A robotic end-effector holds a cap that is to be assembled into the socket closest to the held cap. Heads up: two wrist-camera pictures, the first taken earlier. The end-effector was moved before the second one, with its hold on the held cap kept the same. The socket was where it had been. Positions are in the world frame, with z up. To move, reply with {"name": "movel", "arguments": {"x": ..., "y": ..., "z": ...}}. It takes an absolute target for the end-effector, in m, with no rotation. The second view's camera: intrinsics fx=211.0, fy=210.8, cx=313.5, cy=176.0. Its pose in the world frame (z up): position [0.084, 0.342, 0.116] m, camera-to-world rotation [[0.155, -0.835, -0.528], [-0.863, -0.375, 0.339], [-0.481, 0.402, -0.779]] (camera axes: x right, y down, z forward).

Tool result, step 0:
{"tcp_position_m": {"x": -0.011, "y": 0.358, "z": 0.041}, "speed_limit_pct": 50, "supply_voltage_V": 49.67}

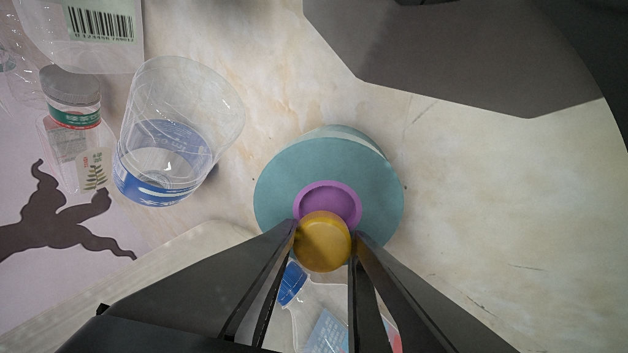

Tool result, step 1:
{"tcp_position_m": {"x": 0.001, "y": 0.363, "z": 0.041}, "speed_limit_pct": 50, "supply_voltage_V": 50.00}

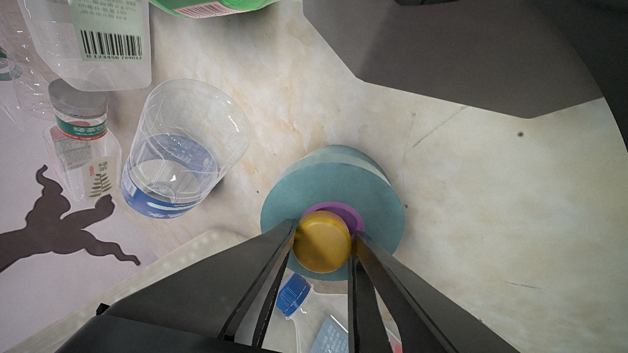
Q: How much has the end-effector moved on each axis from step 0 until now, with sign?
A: {"x": 0.012, "y": 0.005, "z": 0.000}
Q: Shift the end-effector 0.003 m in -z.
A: {"name": "movel", "arguments": {"x": 0.001, "y": 0.363, "z": 0.038}}
